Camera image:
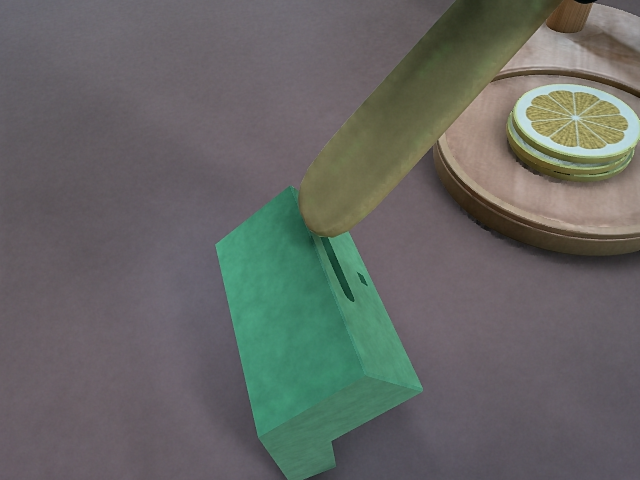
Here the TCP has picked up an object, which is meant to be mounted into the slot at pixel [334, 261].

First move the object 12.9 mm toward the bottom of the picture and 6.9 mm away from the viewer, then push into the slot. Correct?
No. Tilt the object's back end 10° toward the bottom of the picture and 6° away from the viewer, pivoting on its leading end. Then make that move, and push it straight in.
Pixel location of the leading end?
(305, 221)
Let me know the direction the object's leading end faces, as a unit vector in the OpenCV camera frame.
[-0.63, 0.67, 0.39]
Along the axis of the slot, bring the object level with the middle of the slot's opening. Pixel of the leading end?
(298, 226)
